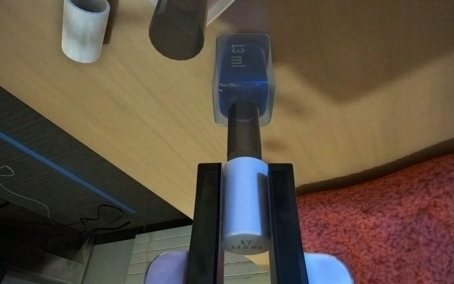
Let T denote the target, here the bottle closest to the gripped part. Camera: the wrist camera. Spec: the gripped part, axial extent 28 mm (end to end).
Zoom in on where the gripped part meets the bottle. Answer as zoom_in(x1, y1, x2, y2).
zoom_in(160, 130, 310, 280)
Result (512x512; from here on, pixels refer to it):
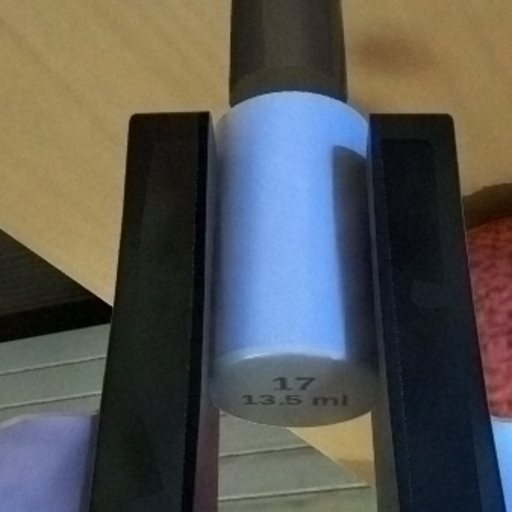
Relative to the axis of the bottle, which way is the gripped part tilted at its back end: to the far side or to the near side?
near side
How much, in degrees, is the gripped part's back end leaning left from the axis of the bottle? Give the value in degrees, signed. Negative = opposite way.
1
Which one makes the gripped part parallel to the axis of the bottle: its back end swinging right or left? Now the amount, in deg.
right, 1°
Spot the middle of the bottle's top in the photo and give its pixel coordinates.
[288, 100]
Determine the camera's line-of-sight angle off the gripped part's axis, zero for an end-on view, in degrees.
53°
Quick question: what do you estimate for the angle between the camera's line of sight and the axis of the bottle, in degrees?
56°
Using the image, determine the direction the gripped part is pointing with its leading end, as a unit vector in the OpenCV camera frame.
[0.03, -0.73, 0.69]
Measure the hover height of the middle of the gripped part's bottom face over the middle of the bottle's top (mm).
5.6 mm
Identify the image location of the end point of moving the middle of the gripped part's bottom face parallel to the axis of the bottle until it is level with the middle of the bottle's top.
[290, 99]
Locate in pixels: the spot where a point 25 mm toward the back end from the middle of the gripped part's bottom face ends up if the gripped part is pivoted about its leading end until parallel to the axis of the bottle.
[297, 376]
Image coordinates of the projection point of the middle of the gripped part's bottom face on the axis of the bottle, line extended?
[289, 143]
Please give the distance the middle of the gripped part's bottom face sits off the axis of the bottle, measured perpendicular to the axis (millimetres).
0.4 mm
